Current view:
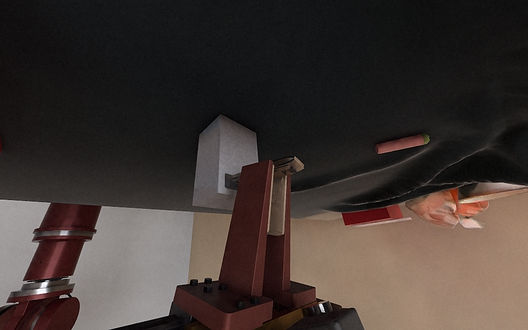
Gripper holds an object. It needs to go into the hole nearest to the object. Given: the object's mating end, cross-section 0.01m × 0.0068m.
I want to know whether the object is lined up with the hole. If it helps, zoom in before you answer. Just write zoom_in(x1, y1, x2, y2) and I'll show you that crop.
zoom_in(190, 140, 290, 240)
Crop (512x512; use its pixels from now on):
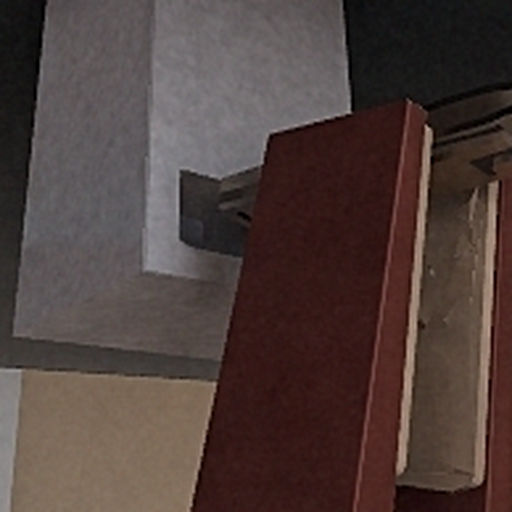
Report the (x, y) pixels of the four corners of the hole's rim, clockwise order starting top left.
(179, 168), (259, 190), (261, 262), (178, 244)
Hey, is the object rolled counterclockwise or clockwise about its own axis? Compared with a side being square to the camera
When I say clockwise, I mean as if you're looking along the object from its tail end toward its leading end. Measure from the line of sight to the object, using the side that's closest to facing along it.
clockwise
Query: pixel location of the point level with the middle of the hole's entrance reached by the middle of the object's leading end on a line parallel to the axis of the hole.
(221, 217)
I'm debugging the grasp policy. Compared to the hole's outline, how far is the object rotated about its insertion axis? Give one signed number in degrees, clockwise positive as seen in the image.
10°
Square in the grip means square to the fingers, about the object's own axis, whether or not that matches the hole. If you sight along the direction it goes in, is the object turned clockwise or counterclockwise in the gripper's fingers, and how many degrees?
Clockwise, 6 degrees
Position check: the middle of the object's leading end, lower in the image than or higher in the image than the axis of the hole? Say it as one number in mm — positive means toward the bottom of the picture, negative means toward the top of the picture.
0.2
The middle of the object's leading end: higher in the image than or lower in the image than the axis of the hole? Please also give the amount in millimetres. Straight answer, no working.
0.2 mm lower
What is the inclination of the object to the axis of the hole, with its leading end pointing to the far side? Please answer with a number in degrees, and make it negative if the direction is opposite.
0
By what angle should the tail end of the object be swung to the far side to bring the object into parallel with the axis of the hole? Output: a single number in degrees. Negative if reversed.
0
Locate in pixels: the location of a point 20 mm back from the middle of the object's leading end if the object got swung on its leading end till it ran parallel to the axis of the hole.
(329, 161)
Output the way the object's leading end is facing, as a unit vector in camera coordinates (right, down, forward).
[-0.77, 0.23, 0.59]
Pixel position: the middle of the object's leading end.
(239, 207)
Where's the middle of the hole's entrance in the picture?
(221, 216)
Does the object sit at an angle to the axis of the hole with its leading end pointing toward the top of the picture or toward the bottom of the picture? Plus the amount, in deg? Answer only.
9° up
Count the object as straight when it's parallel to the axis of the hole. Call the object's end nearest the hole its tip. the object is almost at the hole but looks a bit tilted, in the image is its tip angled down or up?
its tip is angled up.
